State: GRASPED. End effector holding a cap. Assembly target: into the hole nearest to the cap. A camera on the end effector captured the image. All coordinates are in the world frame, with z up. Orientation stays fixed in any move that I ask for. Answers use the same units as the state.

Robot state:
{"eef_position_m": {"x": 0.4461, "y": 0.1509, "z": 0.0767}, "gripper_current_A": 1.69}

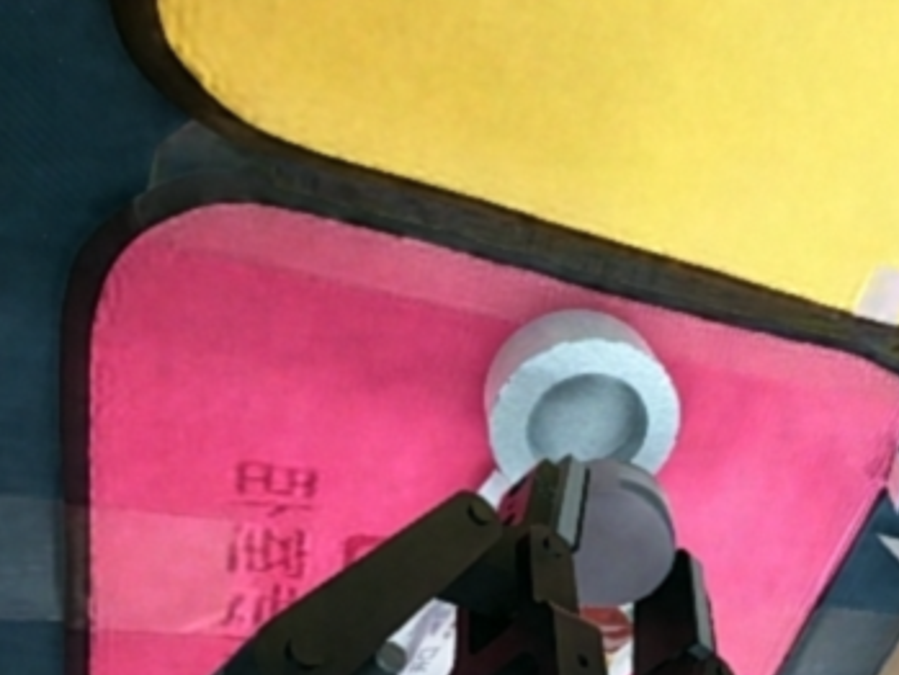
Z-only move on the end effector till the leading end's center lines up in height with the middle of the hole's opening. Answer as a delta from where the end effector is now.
{"x": 0.0000, "y": 0.0000, "z": -0.0305}
